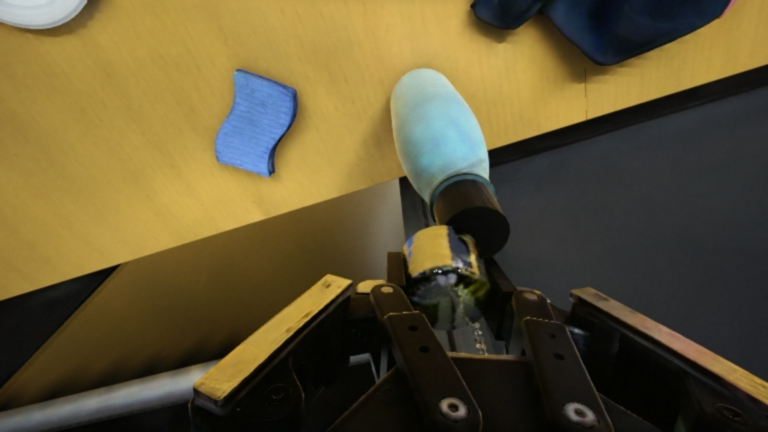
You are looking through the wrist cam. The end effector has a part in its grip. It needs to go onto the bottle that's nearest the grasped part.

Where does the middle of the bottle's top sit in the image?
(475, 236)
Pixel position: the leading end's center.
(440, 256)
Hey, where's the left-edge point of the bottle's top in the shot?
(441, 245)
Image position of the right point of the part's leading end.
(480, 247)
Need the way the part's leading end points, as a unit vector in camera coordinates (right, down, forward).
[0.05, -0.56, 0.83]
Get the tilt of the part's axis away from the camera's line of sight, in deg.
41.2°
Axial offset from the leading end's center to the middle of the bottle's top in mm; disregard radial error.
3.2 mm
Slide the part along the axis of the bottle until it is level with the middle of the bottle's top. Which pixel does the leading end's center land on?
(439, 252)
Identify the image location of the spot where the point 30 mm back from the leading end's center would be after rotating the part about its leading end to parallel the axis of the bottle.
(451, 302)
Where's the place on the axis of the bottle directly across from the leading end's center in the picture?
(476, 239)
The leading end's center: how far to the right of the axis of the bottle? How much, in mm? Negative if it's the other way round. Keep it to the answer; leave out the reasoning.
-19.0
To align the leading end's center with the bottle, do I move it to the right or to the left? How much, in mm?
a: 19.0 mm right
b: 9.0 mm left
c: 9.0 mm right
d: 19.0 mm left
a
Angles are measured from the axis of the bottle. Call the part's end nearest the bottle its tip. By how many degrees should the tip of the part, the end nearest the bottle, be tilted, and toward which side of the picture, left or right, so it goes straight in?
4.1° to the left
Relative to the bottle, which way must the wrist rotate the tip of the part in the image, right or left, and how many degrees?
Left, 4.1 degrees
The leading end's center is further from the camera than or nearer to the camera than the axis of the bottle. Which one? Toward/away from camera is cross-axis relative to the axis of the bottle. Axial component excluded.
Further
